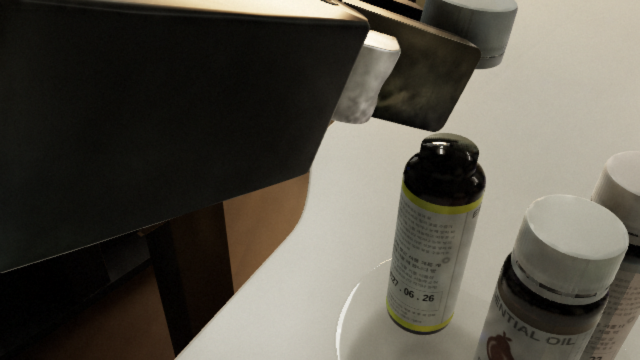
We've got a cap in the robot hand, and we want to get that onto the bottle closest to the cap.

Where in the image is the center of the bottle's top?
(449,148)
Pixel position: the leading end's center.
(458,51)
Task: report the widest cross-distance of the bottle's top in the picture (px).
59
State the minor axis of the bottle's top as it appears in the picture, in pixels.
32
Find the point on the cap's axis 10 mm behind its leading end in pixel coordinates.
(469,11)
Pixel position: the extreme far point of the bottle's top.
(452,133)
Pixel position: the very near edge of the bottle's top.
(446,165)
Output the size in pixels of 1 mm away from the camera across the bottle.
2.0
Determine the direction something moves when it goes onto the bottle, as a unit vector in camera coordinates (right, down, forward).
[-0.02, 0.79, 0.61]
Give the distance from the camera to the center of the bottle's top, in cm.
15.9 cm
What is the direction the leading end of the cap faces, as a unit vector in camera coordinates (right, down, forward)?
[-0.12, 0.81, 0.57]
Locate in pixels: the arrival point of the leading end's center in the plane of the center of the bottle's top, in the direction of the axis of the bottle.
(440,147)
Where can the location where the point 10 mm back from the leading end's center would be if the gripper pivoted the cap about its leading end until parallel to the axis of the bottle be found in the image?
(465,11)
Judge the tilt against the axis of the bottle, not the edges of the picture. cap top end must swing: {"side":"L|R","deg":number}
{"side":"L","deg":5}
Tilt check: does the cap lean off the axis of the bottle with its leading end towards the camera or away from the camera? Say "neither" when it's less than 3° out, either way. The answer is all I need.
Towards
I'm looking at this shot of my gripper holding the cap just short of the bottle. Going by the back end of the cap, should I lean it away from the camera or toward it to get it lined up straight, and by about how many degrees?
Toward the camera, 4°
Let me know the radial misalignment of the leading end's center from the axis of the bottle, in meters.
0.003
